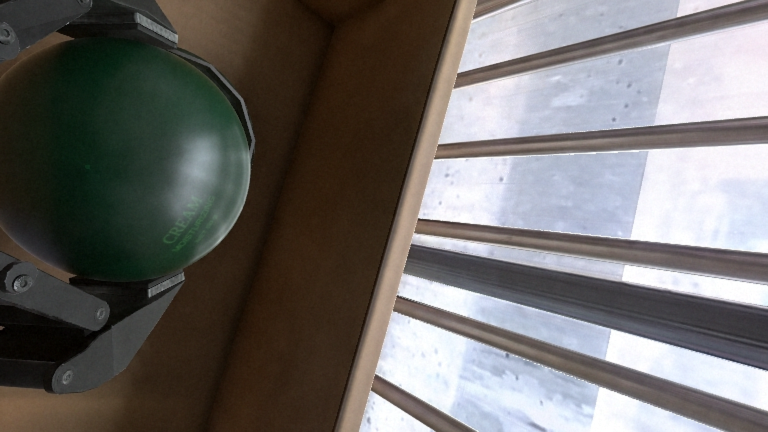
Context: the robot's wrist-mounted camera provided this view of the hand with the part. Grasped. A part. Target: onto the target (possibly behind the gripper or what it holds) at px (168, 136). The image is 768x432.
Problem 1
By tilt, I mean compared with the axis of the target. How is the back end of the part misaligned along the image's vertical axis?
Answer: Tilted down
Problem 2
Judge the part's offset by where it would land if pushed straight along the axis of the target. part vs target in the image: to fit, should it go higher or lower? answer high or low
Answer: high
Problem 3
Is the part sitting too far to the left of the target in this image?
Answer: Yes
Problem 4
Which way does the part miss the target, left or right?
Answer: left
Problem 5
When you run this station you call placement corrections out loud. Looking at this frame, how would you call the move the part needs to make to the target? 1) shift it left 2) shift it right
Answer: 2
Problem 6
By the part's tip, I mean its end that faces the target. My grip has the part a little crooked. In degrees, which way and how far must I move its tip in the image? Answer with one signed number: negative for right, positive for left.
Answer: 24°
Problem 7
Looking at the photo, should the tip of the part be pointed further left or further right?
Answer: It should be pointed further left.
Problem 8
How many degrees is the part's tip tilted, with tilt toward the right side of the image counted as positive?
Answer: 24°
